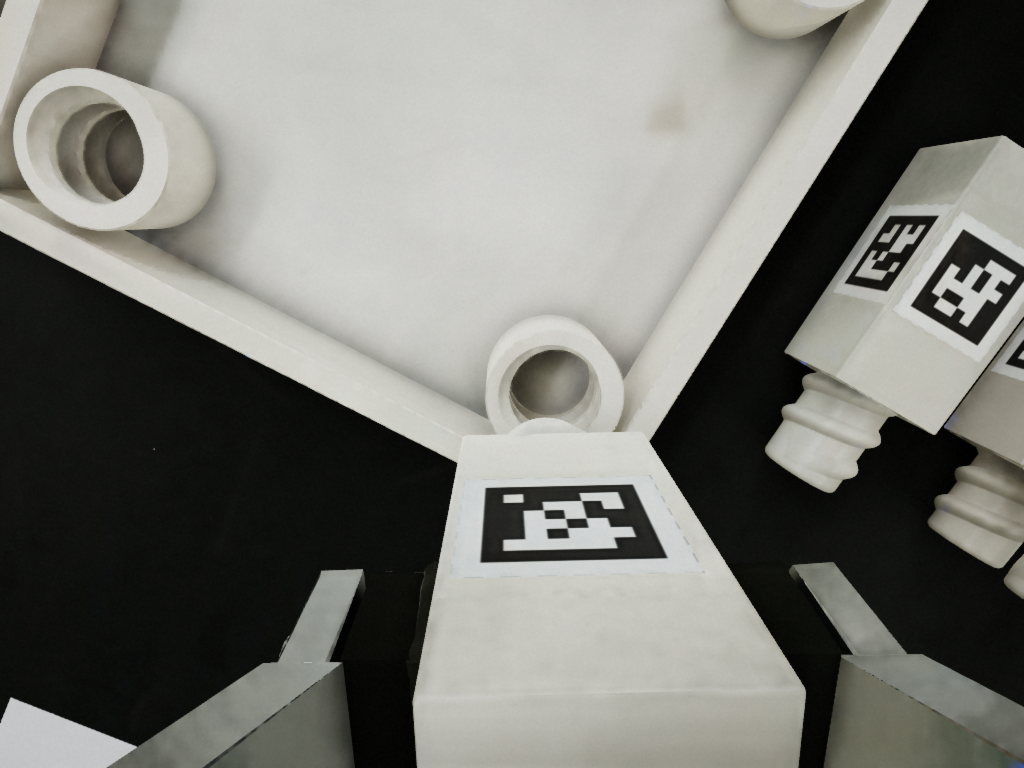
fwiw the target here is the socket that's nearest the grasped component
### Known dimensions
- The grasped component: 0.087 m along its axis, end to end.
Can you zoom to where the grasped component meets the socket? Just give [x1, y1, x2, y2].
[240, 248, 760, 768]
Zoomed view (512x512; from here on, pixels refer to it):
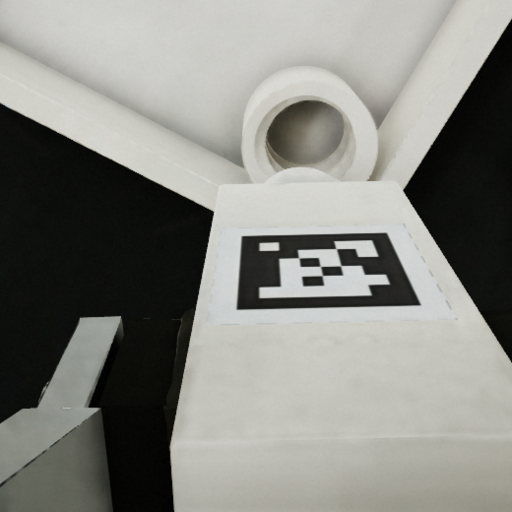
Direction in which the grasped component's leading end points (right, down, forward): [-0.01, -0.25, 0.97]

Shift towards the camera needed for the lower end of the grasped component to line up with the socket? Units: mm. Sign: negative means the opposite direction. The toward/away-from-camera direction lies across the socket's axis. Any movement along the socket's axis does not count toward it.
8.3

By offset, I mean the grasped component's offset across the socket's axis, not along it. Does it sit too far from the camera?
Yes.
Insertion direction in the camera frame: [-0.02, -0.25, 0.97]
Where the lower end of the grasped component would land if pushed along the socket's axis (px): [294, 182]
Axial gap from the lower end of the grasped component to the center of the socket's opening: 18.9 mm
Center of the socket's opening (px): [306, 144]
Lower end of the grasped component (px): [300, 210]
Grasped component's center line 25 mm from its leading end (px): [308, 262]
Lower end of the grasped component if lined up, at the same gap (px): [313, 168]

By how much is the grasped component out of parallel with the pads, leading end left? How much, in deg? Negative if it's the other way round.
1.1
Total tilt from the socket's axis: 0.4 deg
